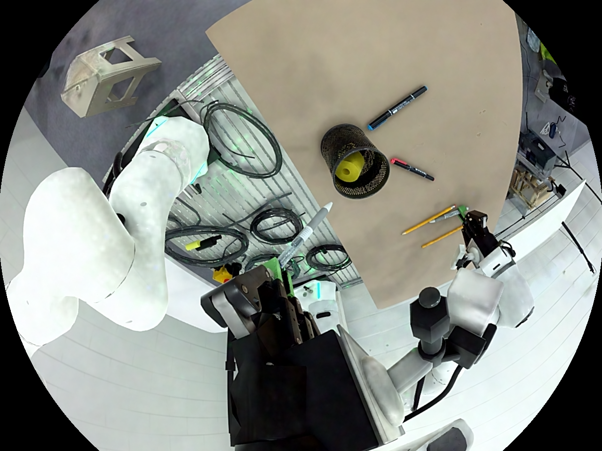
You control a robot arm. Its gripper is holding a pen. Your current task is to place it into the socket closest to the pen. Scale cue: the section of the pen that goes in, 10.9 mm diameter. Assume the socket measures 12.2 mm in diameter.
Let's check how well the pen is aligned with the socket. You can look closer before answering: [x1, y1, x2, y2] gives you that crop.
[290, 150, 390, 250]
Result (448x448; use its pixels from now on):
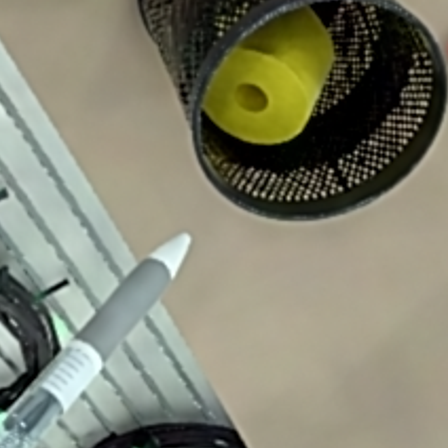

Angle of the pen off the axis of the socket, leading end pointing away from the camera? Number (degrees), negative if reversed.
0

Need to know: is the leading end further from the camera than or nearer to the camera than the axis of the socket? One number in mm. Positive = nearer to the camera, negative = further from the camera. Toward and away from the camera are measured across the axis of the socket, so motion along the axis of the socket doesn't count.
3

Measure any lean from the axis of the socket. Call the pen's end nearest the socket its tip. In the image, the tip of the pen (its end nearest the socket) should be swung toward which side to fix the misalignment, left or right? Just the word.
left

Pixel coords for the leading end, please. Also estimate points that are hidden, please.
(185, 237)

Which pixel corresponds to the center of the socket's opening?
(250, 98)

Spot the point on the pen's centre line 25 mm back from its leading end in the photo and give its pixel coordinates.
(138, 292)

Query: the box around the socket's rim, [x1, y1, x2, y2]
[233, 83, 268, 112]

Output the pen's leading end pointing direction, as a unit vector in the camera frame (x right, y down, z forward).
[0.59, -0.66, 0.47]

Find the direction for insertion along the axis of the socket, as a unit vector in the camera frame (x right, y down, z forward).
[0.46, -0.75, 0.49]

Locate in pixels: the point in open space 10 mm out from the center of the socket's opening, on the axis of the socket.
(241, 115)

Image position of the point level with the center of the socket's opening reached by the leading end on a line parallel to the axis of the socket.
(261, 96)
